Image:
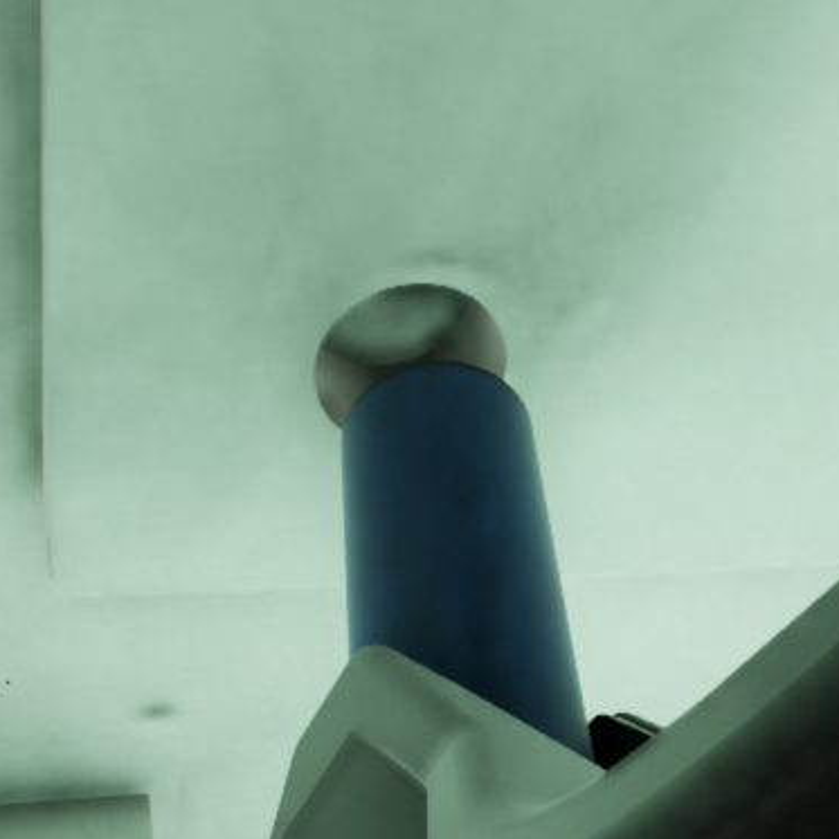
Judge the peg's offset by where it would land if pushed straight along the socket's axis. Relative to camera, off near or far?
Far
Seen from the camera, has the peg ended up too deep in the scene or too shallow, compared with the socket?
Too deep
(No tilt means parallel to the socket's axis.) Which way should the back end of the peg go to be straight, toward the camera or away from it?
Away from the camera, by 4°.
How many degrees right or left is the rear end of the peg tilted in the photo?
7° left.
